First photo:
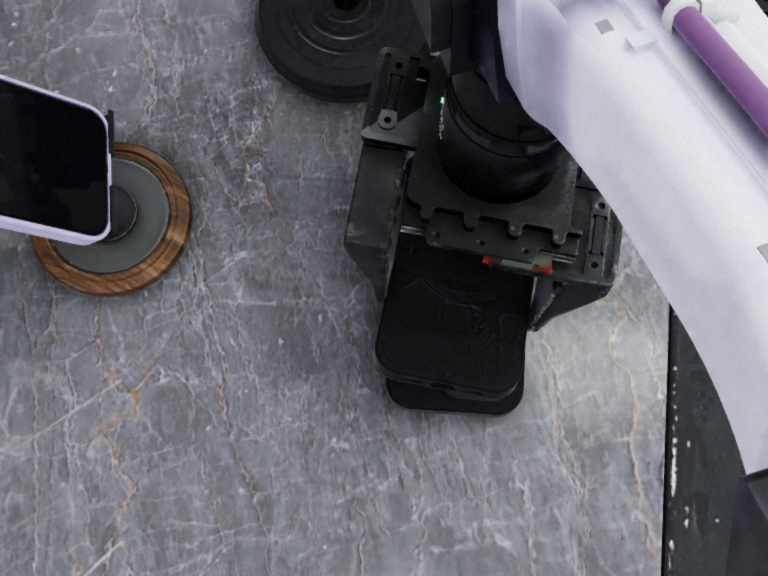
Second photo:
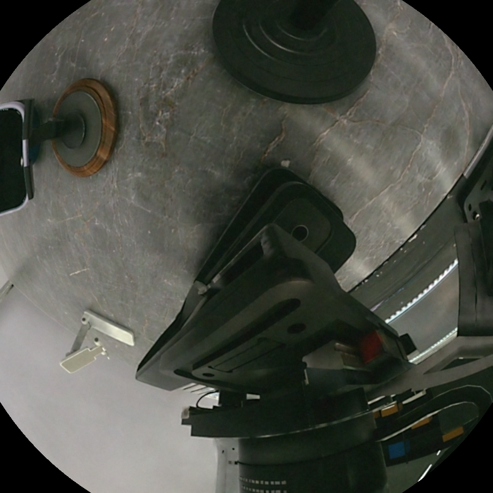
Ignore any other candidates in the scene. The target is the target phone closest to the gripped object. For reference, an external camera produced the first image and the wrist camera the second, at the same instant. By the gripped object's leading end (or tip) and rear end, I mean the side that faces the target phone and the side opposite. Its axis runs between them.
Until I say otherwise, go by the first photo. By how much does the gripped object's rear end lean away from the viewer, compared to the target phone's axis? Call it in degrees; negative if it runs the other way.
13
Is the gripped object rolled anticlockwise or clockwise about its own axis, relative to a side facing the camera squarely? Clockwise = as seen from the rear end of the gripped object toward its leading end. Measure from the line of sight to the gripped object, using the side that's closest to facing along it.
Anticlockwise
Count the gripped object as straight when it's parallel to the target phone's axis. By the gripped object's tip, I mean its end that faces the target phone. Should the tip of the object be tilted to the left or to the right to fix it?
The tip should be tilted to the right.
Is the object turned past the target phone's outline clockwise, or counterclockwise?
clockwise
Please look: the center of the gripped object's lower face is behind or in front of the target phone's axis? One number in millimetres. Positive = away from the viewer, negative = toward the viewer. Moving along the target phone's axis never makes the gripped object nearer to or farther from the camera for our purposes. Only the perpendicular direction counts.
-0.7
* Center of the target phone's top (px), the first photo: (460, 277)
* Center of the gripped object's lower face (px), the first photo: (463, 263)
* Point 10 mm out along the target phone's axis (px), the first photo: (461, 272)
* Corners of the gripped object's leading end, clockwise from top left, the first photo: (418, 138), (547, 163), (514, 405), (368, 375)
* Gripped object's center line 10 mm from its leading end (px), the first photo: (466, 254)
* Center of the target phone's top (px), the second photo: (259, 260)
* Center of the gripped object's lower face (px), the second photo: (258, 285)
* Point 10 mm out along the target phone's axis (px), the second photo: (259, 268)
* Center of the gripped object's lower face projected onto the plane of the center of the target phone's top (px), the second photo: (259, 261)
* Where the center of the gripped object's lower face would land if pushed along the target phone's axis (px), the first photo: (460, 278)
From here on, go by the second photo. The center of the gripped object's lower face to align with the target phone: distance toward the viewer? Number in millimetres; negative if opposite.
0.6
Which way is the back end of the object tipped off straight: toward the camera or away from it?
The back end is tipped toward the camera.
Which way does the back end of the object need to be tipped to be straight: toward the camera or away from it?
The back end needs to be tipped away from the camera.
